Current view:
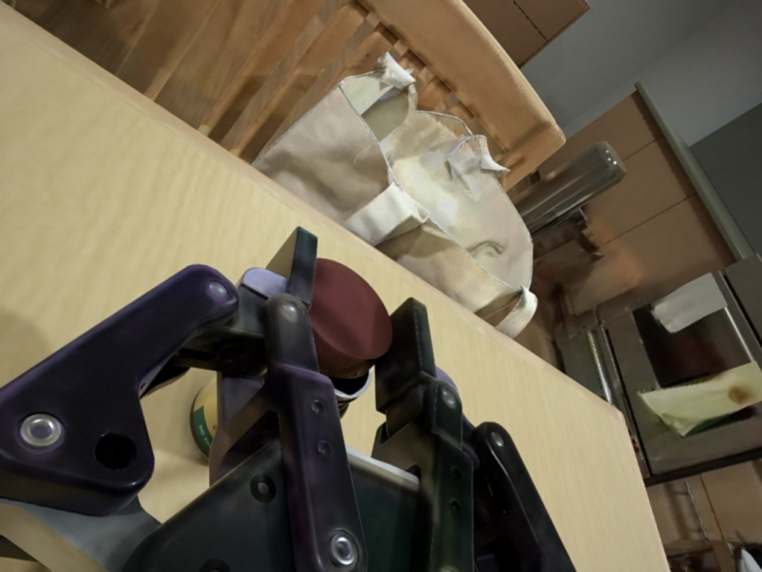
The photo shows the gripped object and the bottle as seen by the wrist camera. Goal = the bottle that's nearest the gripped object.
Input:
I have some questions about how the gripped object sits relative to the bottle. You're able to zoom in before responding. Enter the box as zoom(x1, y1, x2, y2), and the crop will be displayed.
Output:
zoom(70, 182, 460, 572)
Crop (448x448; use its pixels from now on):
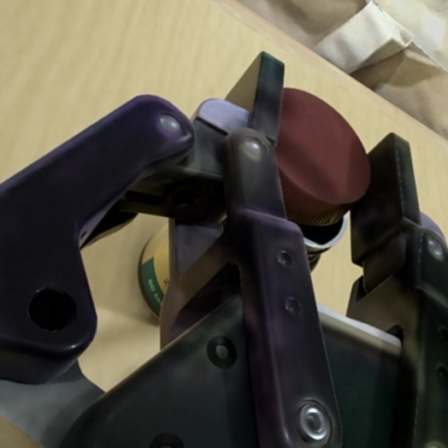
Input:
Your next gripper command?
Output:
Tilt the gripped object's back end 7° toward the bottom of the picture and 3° nearer to the camera, pivoting on its leading end. Shift the gripped object 12.6 mm toward the bottom of the picture and 25.1 mm further from the camera. Then push it straight on.
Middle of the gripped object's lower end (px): (295, 163)
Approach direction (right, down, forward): [-0.68, 0.47, 0.57]
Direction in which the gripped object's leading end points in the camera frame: [-0.63, 0.58, 0.51]
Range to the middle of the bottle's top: 21.1 cm
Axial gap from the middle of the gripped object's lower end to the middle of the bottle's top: 25.6 mm
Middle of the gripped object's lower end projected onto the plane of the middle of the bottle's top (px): (245, 197)
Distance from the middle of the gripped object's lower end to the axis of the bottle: 28.1 mm
